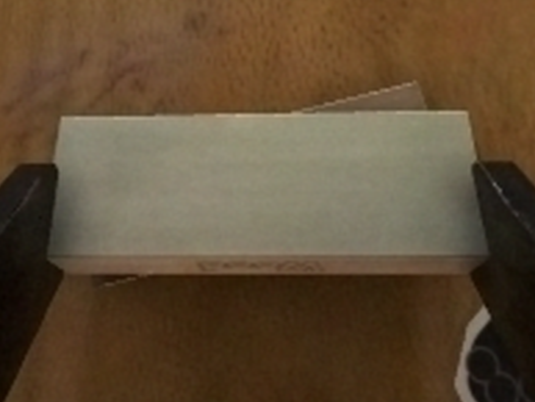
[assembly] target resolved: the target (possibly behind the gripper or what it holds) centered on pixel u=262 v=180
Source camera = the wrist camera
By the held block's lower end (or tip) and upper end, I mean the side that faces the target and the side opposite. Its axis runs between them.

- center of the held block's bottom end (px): (262, 204)
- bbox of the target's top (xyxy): [73, 79, 460, 290]
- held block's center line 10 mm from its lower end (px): (261, 188)
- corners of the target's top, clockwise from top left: (73, 165), (418, 79), (460, 195), (91, 290)
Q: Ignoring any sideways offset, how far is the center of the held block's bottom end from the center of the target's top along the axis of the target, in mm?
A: Hard to tell from nearly end-on: about 0 to 13 mm. A side view would settle it.
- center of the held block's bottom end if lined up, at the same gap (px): (261, 176)
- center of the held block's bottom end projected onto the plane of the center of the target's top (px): (263, 206)
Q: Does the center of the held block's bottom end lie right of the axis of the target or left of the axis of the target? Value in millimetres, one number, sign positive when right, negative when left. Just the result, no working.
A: 0.2
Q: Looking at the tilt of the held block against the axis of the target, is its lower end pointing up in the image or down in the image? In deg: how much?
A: down, 12 degrees
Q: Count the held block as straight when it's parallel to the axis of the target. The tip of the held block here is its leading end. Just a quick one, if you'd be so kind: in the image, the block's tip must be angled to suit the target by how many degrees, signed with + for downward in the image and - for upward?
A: -12°
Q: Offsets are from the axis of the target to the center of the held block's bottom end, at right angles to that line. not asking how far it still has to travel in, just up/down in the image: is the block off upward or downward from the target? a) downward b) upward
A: a
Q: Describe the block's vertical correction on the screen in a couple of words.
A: Move it up
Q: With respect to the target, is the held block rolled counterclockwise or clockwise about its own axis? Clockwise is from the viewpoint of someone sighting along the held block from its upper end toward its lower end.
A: clockwise
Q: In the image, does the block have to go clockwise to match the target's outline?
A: No.
